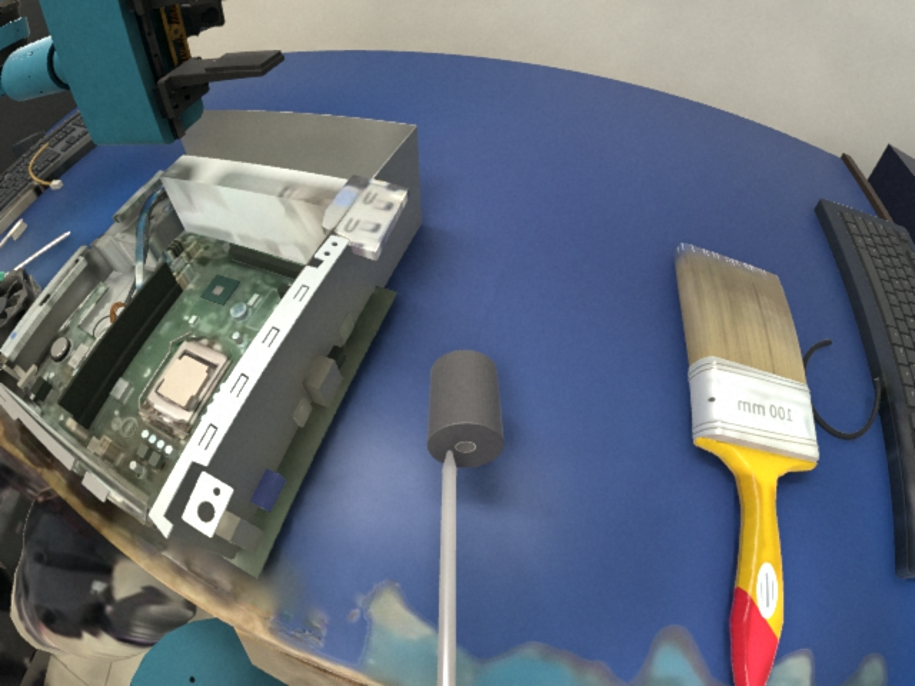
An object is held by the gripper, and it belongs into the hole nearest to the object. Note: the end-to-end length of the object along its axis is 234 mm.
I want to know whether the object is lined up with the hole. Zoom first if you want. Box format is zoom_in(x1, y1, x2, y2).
zoom_in(370, 380, 520, 530)
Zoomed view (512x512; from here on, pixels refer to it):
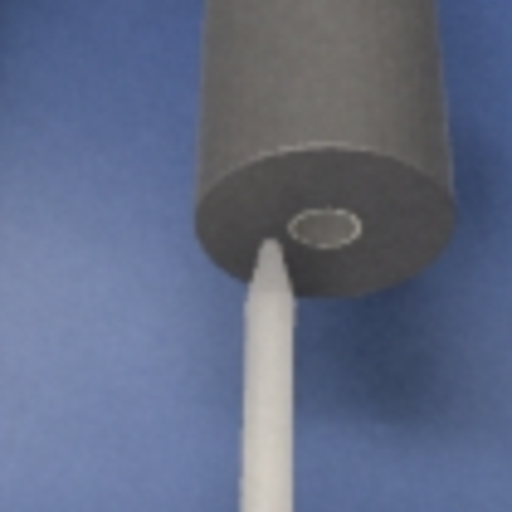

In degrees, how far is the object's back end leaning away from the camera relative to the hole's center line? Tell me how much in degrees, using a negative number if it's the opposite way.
-6

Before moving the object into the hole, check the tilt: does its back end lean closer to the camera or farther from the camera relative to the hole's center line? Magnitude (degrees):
closer, 6°

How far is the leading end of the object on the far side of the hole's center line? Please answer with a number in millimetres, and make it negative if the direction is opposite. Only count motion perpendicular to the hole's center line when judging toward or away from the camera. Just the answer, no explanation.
-0.6
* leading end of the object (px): (270, 243)
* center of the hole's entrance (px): (324, 228)
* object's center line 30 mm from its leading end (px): (265, 425)
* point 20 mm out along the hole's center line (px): (327, 352)
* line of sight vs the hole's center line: 54°
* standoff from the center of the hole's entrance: 2.9 mm
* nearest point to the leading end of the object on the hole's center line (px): (325, 245)
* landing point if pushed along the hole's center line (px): (271, 226)
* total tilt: 6°
